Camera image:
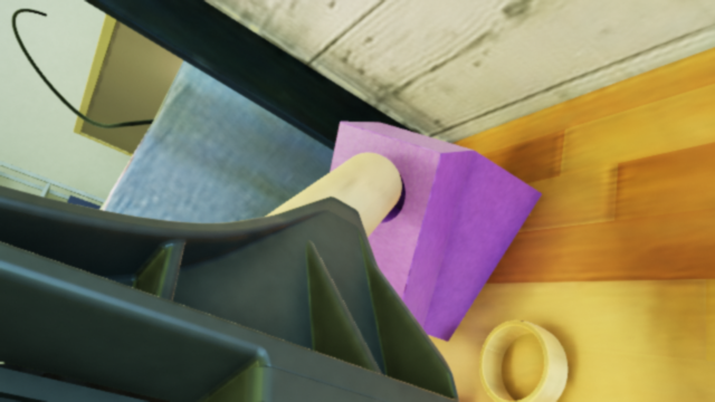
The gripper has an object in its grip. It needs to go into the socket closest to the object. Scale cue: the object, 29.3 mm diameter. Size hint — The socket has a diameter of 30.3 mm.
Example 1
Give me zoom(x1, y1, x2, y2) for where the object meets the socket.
zoom(270, 110, 440, 280)
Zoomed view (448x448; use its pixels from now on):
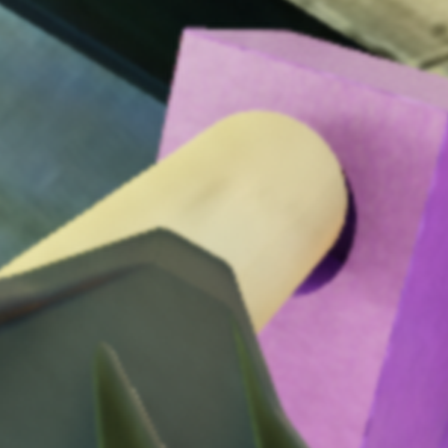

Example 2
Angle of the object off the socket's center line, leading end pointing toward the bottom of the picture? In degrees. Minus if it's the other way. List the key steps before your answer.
Leading end at x=265, y=192
20 mm back along its center line: x=225, y=229
If it were straight, that would be at x=198, y=203
The difference has a component of 29.5 px toward the bottom of the picture
At about 6.29 px/mm, that's 29.5 / 6.29 = 4.7 mm
Its back end leans asin(4.7 / 20) = 14° that way, so its leading end points toward the top of the picture
Answer: -14

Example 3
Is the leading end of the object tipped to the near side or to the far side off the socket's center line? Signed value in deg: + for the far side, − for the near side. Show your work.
Leading end at x=265, y=192
20 mm back along its center line: x=225, y=229
If it were straight, that would be at x=198, y=203
The difference has a component of 18.2 px to the near side
At about 5.13 px/mm, that's 18.2 / 5.13 = 3.5 mm
Its back end leans asin(3.5 / 20) = 10° that way, so its leading end points to the far side
Answer: 10

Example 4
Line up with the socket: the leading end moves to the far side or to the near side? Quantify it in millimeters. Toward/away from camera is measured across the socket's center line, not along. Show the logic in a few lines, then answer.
Leading end at x=265, y=192, socket at x=282, y=214
Gap along the axis ≈ 9.7 mm
Pushed straight in, it lands at x=294, y=187
Its miss has a component of 17.1 px to the near side
Scale that way ≈ 4.74 px/mm
Offset = 17.1 / 4.74 = 3.6 mm
Answer: 3.6 mm to the far side
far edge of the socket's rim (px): x=214, y=226
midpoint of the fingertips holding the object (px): x=106, y=322
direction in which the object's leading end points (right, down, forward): [0.35, -0.32, 0.88]
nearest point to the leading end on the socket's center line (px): x=253, y=220
